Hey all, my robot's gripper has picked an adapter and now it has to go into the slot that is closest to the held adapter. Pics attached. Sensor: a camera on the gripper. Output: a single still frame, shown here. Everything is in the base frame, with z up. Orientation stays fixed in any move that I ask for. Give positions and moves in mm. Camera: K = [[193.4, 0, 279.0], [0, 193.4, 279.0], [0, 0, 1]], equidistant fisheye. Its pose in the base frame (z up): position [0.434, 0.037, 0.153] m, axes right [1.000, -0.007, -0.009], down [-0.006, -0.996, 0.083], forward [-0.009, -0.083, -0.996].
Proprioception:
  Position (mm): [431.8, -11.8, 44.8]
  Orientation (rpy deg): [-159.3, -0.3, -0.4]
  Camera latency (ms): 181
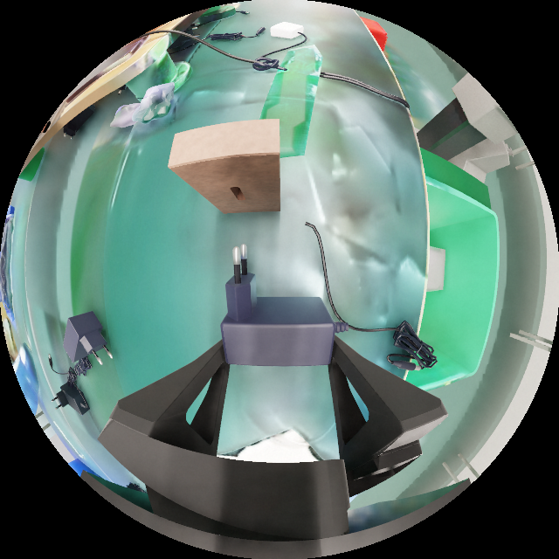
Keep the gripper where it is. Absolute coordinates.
[431.8, -11.8, 44.8]

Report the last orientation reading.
[-159.3, -0.3, -0.4]
